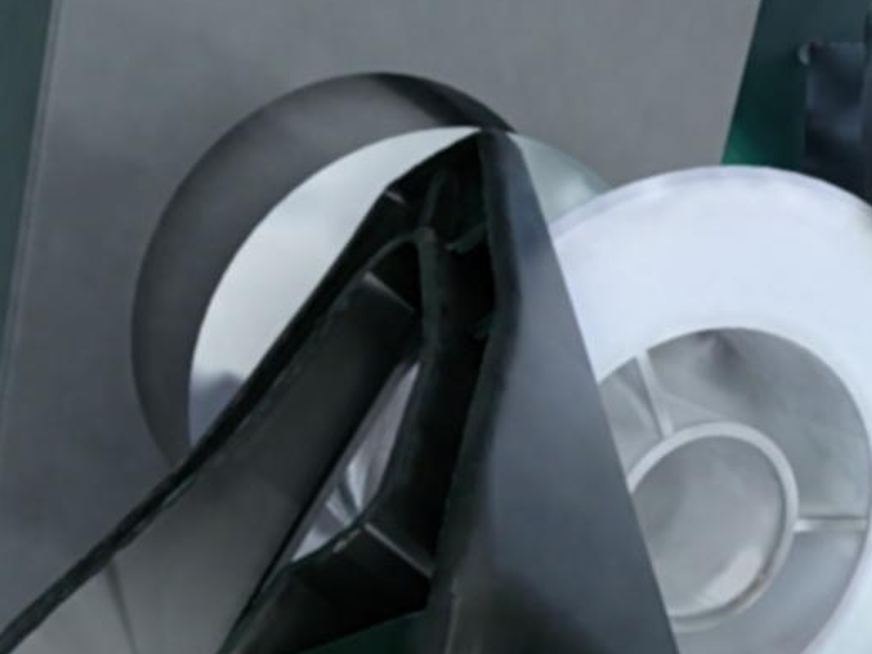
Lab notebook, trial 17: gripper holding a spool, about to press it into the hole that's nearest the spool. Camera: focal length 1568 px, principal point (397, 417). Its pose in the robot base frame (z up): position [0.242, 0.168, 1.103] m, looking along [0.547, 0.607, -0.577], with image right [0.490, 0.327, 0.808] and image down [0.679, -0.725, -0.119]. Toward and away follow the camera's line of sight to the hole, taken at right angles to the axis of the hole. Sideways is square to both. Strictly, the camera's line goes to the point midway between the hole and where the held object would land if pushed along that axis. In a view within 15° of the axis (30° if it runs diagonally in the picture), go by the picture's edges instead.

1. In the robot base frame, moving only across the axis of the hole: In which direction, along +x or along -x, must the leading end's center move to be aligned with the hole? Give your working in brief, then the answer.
Move down in the image ≈ -3.5 mm, along [0.39, -0.77, -0.50]
Move farther from the camera ≈ -0.1 mm, along [0.92, 0.33, 0.21]
x: -3.5 × 0.39 + -0.1 × 0.92 = -1.5 mm
So: -x
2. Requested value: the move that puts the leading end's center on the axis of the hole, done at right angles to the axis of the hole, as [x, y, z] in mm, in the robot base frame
[-1.5, 2.7, 1.7]
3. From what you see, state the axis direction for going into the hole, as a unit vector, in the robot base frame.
[0.00, 0.55, -0.84]
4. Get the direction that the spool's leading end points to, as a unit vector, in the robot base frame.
[0.11, 0.59, -0.80]
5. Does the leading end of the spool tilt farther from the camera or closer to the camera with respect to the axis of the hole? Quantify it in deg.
farther, 7 degrees
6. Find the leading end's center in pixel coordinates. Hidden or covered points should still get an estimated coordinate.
(446, 390)
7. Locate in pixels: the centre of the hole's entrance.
(367, 318)
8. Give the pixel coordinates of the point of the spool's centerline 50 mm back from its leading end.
(665, 518)
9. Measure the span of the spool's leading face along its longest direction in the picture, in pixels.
525 px
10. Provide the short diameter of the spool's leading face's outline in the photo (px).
464 px
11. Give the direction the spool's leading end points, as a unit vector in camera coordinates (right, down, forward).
[-0.40, -0.26, 0.88]
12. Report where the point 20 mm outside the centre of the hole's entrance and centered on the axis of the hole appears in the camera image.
(442, 357)
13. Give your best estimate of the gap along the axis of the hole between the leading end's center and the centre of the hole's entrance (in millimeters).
23.8 mm
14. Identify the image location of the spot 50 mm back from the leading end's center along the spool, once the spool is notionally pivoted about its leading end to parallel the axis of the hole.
(710, 534)
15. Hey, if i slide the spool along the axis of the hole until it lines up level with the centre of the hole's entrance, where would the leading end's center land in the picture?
(355, 341)
